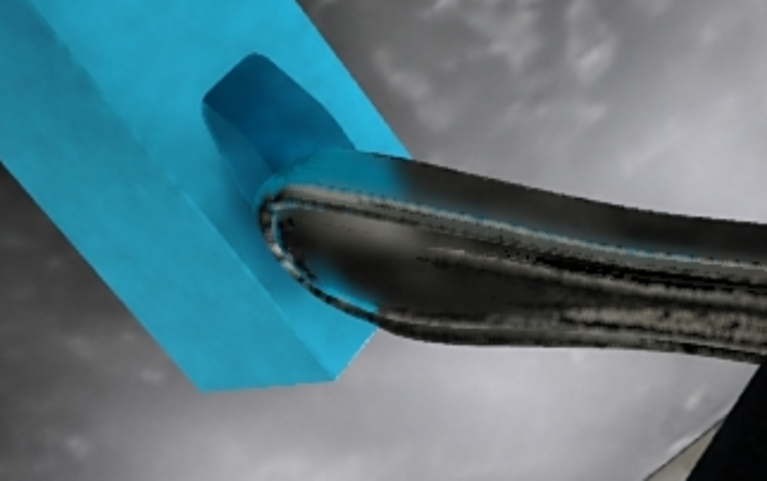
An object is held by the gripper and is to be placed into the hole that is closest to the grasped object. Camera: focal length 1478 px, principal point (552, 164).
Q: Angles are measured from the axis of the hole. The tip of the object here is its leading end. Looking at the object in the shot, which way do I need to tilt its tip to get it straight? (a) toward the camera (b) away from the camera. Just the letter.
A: a
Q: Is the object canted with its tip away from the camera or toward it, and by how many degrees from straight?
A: Tip away from the camera, 10°
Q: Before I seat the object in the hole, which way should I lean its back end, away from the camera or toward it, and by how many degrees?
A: Away from the camera, by 10 degrees.
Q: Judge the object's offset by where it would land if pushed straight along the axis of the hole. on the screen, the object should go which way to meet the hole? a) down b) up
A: b
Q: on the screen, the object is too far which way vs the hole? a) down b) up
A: a
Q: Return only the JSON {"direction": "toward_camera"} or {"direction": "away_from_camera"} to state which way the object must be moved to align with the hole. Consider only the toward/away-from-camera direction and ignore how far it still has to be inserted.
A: {"direction": "away_from_camera"}
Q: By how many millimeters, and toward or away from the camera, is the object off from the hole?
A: 5 mm toward the camera.
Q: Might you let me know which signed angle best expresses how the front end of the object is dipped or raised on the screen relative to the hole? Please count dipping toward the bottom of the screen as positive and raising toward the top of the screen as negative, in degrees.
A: -8°
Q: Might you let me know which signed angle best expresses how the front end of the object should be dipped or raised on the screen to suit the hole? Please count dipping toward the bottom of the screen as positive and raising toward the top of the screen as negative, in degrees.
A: +8°
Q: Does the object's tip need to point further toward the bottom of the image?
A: Yes
